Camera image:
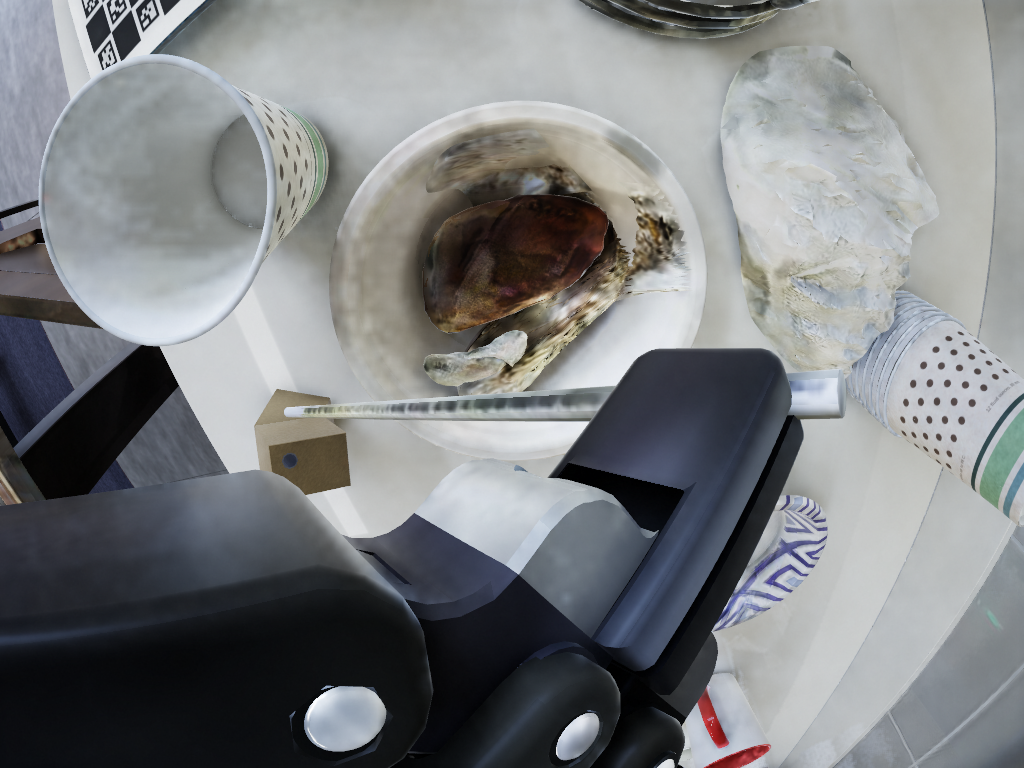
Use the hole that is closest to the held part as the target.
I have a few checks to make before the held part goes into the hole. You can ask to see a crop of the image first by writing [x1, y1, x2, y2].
[220, 320, 380, 480]
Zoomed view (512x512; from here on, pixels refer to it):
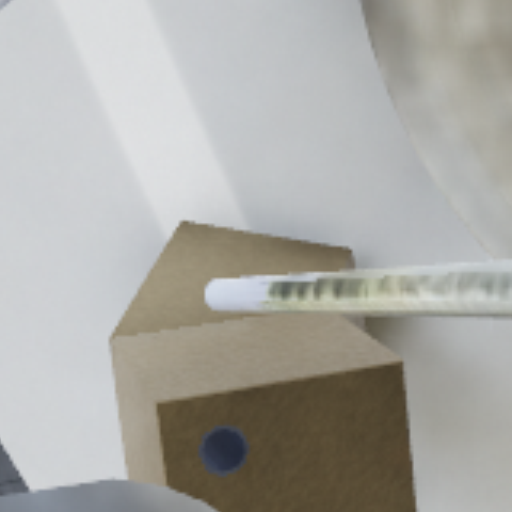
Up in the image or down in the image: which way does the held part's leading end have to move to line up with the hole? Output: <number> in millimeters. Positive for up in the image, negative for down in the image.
-23.0
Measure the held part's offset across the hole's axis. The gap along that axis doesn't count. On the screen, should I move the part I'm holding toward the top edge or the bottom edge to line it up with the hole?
bottom
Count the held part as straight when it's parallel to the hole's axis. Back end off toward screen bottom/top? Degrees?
Toward screen top, 11.6°
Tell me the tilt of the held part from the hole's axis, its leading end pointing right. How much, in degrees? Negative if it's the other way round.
-3.7
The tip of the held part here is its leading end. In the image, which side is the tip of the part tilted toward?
Left
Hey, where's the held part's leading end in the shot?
[219, 295]
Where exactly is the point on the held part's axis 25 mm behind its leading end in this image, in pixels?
[274, 294]
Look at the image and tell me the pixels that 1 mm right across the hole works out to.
6.7
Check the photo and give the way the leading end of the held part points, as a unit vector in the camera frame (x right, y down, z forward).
[-0.66, 0.05, 0.75]
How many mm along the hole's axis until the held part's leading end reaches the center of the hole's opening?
3.0 mm
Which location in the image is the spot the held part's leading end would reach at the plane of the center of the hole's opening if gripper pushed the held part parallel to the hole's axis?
[214, 290]
